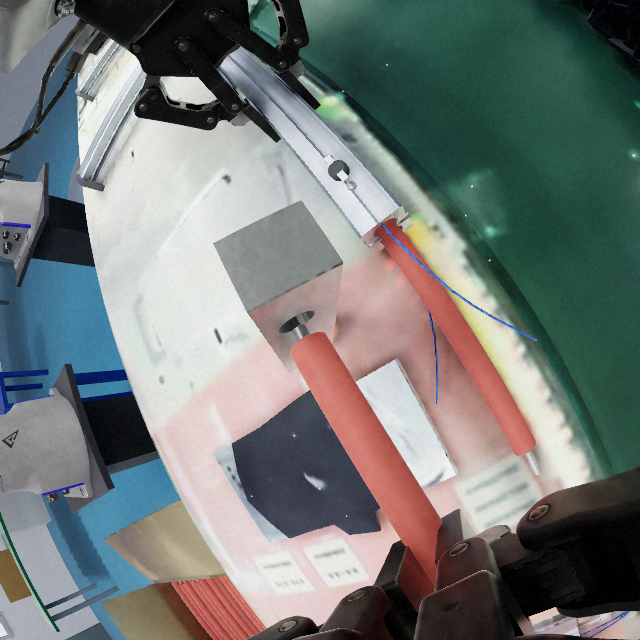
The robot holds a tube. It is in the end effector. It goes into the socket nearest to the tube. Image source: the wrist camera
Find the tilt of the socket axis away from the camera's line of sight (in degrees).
73.5
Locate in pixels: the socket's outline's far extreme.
[299, 326]
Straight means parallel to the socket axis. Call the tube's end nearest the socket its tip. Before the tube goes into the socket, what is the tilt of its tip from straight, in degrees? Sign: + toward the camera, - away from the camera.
-6.8°
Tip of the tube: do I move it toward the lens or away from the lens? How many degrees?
Toward the lens, 6.8°
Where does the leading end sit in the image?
[298, 327]
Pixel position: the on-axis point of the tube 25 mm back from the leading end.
[333, 387]
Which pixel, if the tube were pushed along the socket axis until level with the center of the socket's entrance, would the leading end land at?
[293, 320]
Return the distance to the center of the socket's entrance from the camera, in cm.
12.5 cm
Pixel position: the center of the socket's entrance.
[297, 322]
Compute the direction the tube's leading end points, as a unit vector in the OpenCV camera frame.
[-0.49, -0.79, 0.37]
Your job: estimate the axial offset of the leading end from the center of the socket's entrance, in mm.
3
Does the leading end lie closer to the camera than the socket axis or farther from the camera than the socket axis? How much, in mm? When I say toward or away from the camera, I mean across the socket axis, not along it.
4 mm closer
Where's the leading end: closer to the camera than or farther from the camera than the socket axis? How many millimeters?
4 mm closer
